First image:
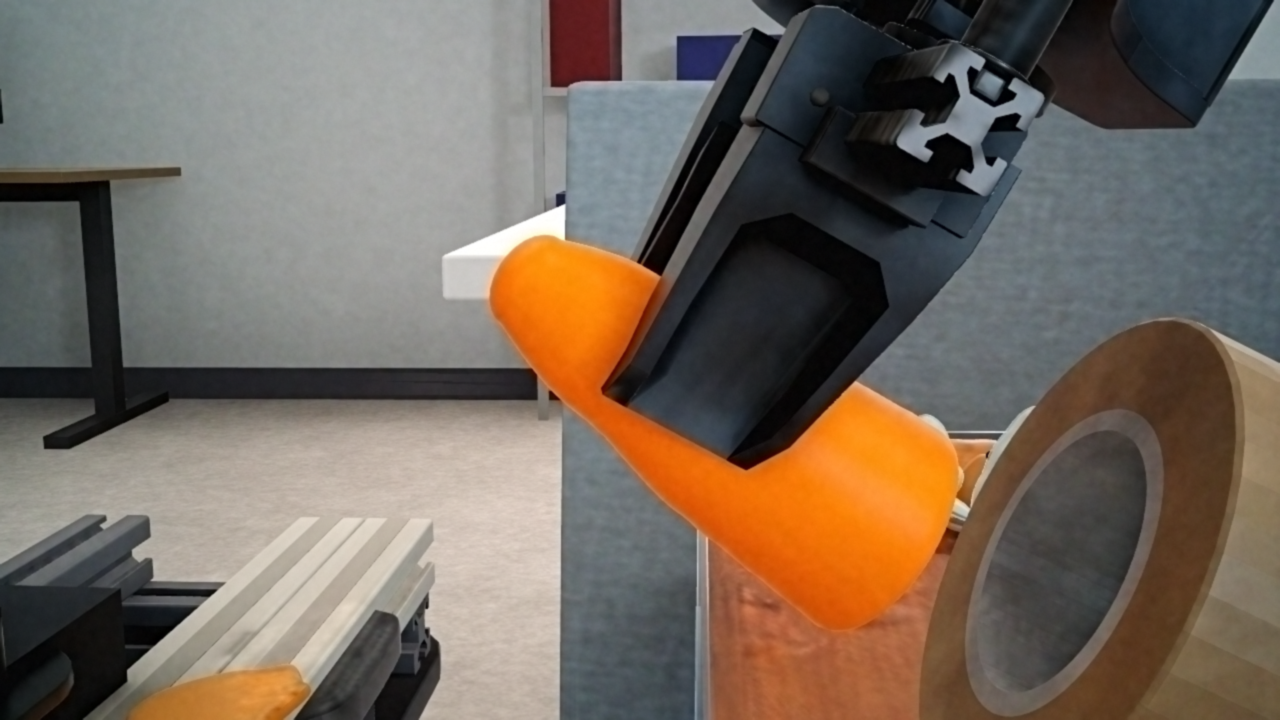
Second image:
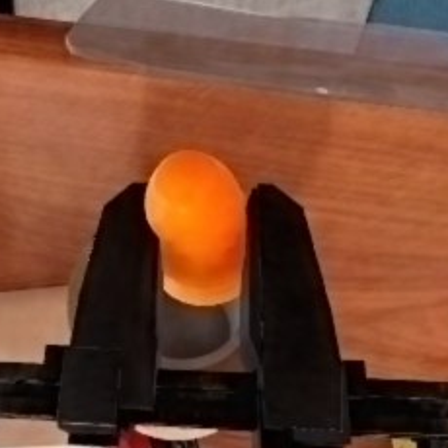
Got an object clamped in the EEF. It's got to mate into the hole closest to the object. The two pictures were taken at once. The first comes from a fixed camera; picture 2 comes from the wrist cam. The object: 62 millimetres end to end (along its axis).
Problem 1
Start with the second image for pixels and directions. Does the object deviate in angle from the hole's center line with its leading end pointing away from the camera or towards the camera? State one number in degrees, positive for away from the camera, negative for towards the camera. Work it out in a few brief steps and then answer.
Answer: Leading end at (206, 251)
50 mm back along its center line: (185, 185)
If it were straight, that would be at (226, 155)
The difference has a component of 33.4 px towards the camera
At about 4.33 px/mm, that's 33.4 / 4.33 = 7.7 mm
Its tail end leans asin(7.7 / 50) = 9° that way, so its leading end points away from the camera
So: 9
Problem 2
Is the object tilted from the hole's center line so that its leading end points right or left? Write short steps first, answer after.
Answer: Leading end at (206, 251)
50 mm back along its center line: (185, 185)
If it were straight, that would be at (226, 155)
The difference has a component of 34.9 px left
At about 5.04 px/mm, that's 34.9 / 5.04 = 6.9 mm
Its tail end leans asin(6.9 / 50) = 8° that way, so its leading end points right
So: right
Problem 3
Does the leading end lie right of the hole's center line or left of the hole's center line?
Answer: right
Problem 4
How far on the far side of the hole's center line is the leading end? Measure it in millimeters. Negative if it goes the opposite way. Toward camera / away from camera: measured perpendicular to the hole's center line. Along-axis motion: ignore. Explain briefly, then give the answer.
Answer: The second image: leading end at (206, 251), hole at (182, 298)
The first image: leading end at (883, 529), hole at (1055, 556)
Let g be the gap along the axis, d the offset away from the second image's camera, and s the offset to the right in the second image
s ≈ 4.6 mm
In the second image it looks 13.7 mm out along the axis: 0.32 g + 0.95 d - 0.04 s = 13.7
In the first image it looks 20.9 mm out along the axis: 0.91 g + 0.11 d + 0.41 s = 20.9
Solving: g = 19.9 mm, d = 7.9 mm
So: 7.9
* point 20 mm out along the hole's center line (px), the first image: (919, 492)
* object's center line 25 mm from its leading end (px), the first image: (734, 436)
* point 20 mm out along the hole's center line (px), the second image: (185, 275)
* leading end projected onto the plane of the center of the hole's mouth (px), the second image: (201, 277)
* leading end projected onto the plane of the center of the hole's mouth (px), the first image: (1015, 591)
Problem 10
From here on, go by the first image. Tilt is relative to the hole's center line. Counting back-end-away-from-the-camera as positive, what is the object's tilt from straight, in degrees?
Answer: -10 degrees
